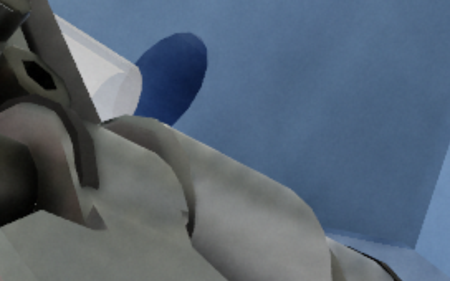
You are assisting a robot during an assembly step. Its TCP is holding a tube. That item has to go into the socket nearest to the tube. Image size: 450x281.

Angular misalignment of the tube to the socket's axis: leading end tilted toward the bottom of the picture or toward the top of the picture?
up

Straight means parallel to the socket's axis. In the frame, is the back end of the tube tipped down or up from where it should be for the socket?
down

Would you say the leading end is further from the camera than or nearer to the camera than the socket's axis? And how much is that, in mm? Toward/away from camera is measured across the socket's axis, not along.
nearer, 4 mm
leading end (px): (107, 106)
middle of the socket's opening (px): (158, 86)
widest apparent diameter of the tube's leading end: 98 px
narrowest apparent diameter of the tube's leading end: 49 px
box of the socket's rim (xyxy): [112, 32, 207, 142]
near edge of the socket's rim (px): (189, 107)
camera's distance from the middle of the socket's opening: 12.4 cm
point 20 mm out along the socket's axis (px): (50, 6)

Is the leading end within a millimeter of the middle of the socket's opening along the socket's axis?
no
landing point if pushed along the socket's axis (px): (145, 133)
